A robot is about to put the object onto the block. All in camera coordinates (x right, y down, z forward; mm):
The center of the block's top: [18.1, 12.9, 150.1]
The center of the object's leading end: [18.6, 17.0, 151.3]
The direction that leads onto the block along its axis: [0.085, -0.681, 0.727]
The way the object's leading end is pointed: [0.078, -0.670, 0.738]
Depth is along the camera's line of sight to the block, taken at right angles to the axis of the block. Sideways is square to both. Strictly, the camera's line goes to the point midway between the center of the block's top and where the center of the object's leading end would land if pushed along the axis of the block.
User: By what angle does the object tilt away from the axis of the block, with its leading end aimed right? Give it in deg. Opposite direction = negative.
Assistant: 0
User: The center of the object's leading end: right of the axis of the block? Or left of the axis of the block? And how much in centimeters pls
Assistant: 0.0 cm
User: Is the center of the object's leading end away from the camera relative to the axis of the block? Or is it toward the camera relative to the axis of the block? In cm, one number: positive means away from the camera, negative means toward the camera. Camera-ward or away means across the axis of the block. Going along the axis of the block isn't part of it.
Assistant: 0.4
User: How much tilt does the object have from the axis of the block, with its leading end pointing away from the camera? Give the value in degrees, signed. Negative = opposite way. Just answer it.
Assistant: 1
